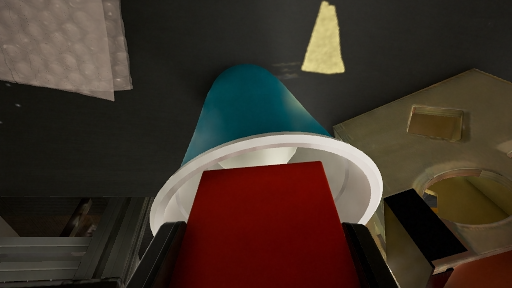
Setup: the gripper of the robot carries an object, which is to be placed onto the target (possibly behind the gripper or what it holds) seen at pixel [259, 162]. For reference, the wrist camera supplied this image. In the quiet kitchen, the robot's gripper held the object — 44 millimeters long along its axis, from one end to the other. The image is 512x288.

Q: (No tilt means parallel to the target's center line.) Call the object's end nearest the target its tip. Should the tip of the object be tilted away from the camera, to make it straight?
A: No

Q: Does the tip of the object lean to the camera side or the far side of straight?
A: It leans to the far side, by 2.7°.

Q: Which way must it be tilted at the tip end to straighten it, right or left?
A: left

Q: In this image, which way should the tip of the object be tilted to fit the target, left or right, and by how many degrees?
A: Left, 8.9 degrees

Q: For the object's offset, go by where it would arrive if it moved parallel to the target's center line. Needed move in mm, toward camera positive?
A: -12.5 mm

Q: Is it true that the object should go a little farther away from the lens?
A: Yes

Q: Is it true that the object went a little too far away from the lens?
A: No

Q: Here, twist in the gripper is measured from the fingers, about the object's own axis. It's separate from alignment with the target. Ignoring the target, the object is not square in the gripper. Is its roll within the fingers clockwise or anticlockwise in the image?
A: Anticlockwise
